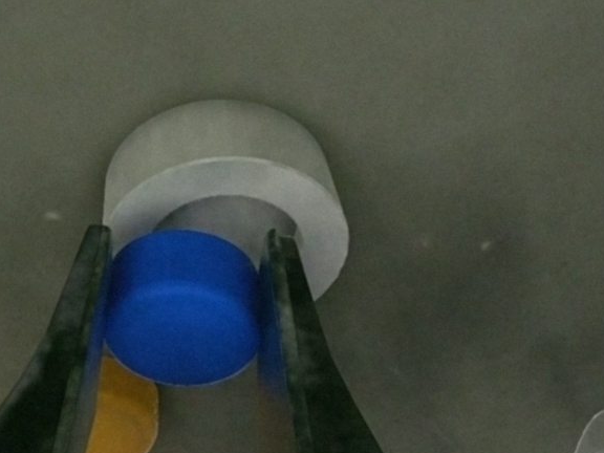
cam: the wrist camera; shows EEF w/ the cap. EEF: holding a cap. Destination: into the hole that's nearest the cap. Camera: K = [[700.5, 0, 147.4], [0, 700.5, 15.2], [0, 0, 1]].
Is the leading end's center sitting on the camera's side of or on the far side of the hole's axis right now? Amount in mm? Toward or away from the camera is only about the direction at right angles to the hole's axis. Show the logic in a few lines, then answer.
Leading end at (183, 283), hole at (224, 253)
Gap along the axis ≈ 10.4 mm
Pushed straight in, it lands at (180, 244)
Its miss has a component of 13.0 px towards the camera
Scale that way ≈ 3.23 px/mm
Offset = 13.0 / 3.23 = 4.0 mm
=> 4.0 mm to the camera's side
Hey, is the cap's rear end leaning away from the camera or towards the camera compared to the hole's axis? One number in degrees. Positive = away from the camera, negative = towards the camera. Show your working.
If it were straight, the cap would be seen about 50° from end-on
It's seen about 51° from end-on
Its rear end leans 51 - 50 = 1° away from the camera, so its leading end points towards the camera
=> 1
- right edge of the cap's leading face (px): (260, 282)
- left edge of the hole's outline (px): (145, 259)
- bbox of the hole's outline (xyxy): [145, 194, 304, 306]
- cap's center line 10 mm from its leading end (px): (181, 326)
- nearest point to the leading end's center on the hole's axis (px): (229, 293)
